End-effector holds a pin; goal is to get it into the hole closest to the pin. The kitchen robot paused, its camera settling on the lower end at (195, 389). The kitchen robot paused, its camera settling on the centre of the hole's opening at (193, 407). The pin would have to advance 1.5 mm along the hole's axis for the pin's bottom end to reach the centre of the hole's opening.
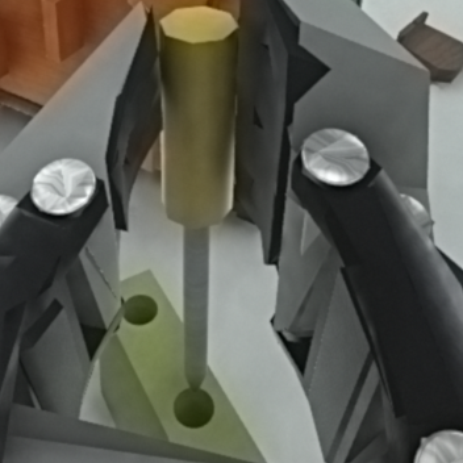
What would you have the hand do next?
Move the pin 3.7 mm to the near side. Then push it straight in.
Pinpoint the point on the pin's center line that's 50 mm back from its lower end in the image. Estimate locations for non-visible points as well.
(196, 239)
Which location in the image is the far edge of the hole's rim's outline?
(194, 387)
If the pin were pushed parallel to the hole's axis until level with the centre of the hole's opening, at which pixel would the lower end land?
(194, 392)
